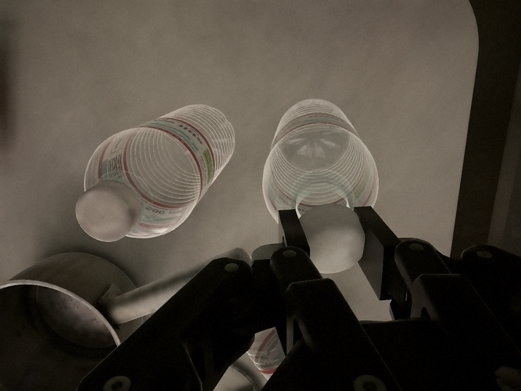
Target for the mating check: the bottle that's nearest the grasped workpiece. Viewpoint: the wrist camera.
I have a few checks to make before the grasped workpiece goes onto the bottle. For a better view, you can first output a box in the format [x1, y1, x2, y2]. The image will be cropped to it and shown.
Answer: [270, 140, 410, 280]
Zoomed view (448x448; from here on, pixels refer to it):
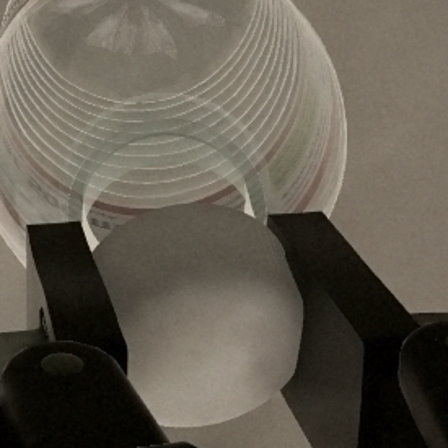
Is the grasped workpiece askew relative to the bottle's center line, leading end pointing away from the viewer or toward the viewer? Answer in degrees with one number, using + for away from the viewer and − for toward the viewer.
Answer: -15.5
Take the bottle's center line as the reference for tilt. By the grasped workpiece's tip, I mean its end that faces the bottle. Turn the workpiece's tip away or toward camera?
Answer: away
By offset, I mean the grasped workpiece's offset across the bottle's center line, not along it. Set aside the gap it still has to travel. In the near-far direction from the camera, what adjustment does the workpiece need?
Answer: Move it nearer the camera.
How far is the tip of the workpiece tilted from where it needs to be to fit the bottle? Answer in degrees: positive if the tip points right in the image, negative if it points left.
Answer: -5.9°
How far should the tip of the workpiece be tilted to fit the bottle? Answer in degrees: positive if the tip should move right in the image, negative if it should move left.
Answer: +5.9°
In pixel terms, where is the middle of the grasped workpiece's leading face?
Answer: (182, 292)
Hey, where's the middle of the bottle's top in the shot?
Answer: (165, 215)
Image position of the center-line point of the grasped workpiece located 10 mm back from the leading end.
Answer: (198, 343)
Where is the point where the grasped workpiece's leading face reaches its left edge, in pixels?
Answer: (75, 312)
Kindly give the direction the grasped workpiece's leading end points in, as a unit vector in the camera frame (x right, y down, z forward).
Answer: [-0.06, -0.55, 0.83]
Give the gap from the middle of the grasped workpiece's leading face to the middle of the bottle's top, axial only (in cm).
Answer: 2.26 cm
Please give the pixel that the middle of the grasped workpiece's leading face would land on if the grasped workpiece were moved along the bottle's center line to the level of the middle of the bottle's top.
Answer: (172, 227)
